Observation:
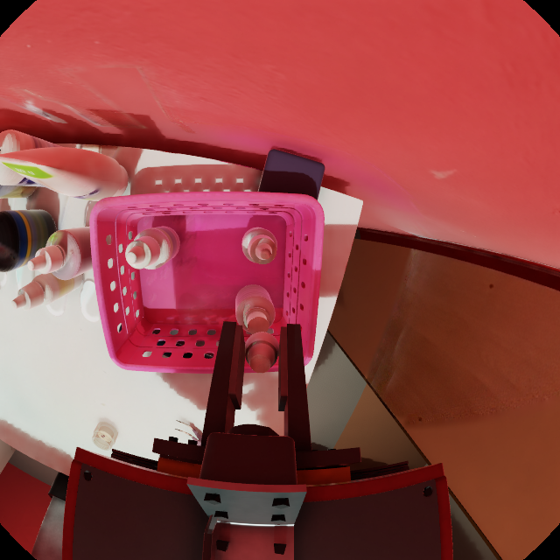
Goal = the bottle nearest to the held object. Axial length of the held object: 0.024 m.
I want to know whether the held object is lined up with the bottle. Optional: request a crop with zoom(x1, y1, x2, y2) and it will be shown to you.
zoom(210, 290, 320, 400)
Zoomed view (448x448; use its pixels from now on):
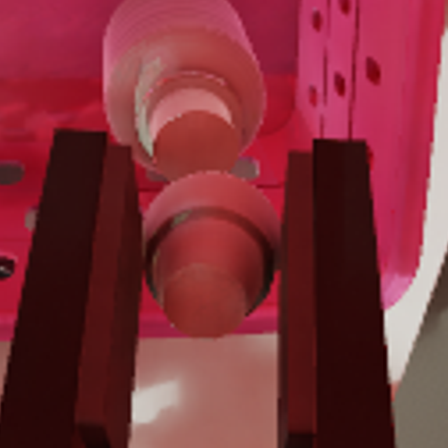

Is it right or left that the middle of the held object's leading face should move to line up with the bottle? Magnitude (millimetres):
0.3 mm right

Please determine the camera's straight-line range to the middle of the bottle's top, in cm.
17.4 cm

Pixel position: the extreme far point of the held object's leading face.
(224, 301)

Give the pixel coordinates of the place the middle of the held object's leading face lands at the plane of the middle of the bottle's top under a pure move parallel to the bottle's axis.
(193, 149)

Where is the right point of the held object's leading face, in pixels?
(281, 225)

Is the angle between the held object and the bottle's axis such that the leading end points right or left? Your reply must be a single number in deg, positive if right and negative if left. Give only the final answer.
5.7

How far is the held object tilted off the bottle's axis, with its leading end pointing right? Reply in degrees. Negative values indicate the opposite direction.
5.7

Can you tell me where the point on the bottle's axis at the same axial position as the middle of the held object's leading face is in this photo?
(214, 238)

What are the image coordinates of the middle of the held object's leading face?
(212, 237)

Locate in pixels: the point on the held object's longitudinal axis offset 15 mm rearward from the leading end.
(208, 276)

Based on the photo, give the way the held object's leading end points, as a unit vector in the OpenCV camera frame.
[-0.03, -0.07, 1.00]

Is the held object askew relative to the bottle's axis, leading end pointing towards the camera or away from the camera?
away

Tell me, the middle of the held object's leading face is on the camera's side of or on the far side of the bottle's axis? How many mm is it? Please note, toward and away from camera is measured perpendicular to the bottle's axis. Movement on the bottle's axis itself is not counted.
0.2 mm to the camera's side

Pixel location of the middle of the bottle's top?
(196, 150)
